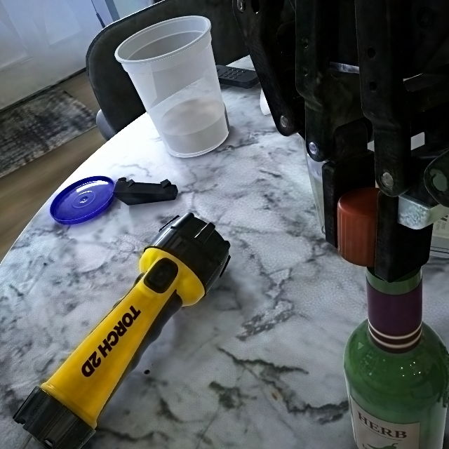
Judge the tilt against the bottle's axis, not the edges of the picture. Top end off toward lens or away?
away
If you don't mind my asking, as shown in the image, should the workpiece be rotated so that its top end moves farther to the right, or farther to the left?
Its top end should move 4° farther to the left.
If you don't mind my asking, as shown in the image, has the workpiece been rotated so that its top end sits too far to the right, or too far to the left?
Its top end sits 4° too far to the right.
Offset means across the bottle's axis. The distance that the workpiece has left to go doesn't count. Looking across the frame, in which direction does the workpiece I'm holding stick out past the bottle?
To the left.
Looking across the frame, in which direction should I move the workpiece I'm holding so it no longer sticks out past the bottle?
To the right.
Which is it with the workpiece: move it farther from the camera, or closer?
Move it closer to the camera, 4 mm.
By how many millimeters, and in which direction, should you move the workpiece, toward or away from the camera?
4 mm toward the camera
